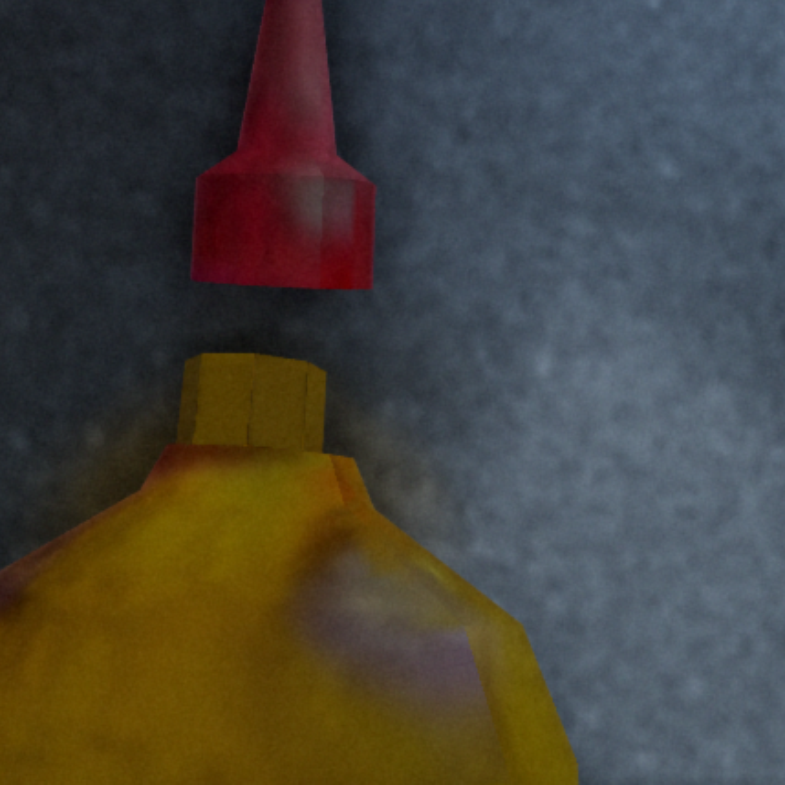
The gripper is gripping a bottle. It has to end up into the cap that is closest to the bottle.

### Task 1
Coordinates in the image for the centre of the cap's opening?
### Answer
[281, 282]

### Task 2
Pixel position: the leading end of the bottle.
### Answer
[255, 366]

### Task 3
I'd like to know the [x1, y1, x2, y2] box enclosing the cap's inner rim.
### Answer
[204, 276, 357, 288]

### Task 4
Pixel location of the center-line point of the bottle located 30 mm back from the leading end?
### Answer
[231, 677]

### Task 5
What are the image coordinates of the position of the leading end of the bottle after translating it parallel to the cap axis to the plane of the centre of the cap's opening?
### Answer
[261, 281]

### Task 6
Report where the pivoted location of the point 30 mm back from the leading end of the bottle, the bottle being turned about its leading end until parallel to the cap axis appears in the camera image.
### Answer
[236, 649]

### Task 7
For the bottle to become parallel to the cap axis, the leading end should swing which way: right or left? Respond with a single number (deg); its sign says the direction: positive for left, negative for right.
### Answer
0

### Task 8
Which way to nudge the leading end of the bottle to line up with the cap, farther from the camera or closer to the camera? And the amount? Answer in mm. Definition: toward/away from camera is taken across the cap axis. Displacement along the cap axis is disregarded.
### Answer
Can't tell exactly from this view: probably between 17.0 mm closer and 5.0 mm farther. A closer look or another angle would help.

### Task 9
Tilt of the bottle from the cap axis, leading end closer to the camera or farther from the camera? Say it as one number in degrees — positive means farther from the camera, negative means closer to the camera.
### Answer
18
